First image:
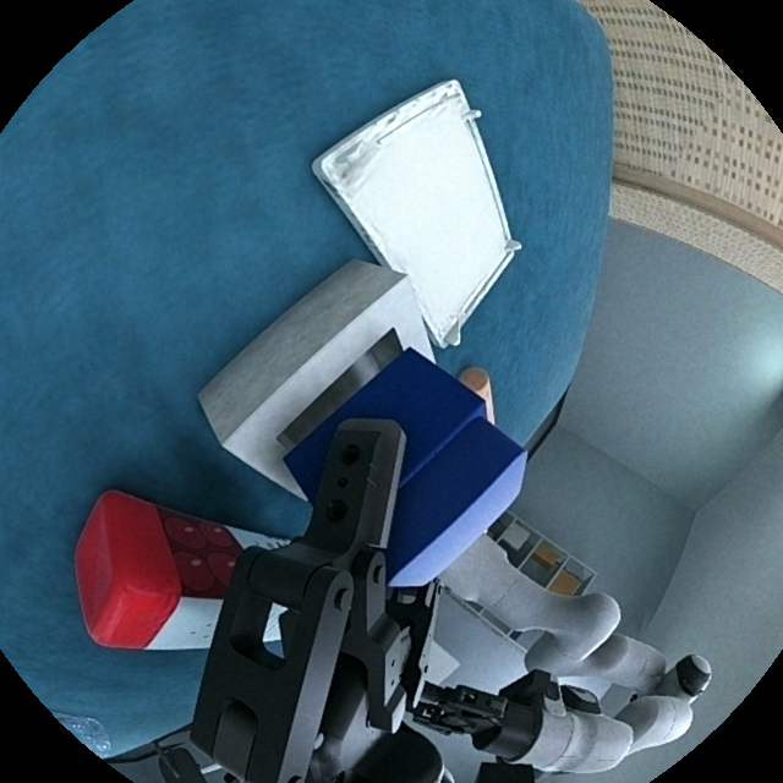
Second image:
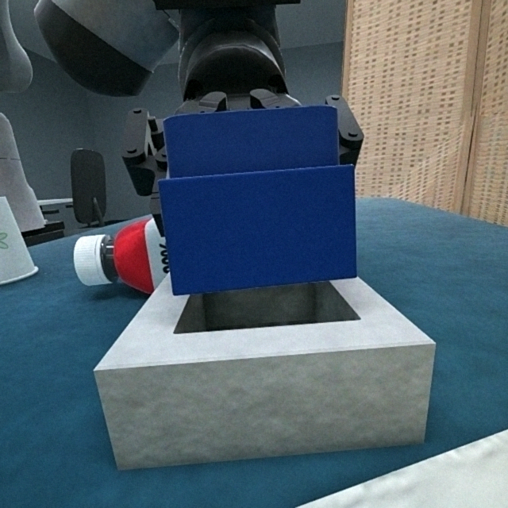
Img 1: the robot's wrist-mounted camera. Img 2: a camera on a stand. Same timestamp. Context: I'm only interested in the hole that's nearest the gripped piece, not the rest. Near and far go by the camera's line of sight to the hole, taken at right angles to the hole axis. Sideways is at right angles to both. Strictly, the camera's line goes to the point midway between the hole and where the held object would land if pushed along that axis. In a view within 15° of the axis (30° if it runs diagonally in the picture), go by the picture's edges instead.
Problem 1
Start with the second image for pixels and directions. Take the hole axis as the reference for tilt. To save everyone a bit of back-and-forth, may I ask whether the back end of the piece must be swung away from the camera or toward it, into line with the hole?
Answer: Toward
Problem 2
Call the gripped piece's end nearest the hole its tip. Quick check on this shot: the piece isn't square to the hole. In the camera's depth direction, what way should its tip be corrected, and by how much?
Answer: Away from the camera, 5.3°
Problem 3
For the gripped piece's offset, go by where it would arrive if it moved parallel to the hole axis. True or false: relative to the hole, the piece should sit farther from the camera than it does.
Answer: False
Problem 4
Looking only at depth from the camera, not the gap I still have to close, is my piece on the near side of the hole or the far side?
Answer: It's on the far side.
